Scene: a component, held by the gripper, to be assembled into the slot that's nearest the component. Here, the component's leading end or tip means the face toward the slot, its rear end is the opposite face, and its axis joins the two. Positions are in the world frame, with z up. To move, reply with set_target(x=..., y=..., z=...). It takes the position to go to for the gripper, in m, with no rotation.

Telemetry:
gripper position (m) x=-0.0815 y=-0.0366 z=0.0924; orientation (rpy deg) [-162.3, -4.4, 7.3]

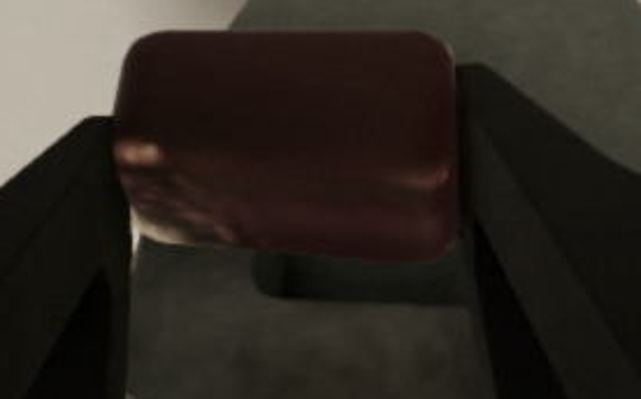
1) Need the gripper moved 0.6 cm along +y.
set_target(x=-0.0815, y=-0.0306, z=0.0924)
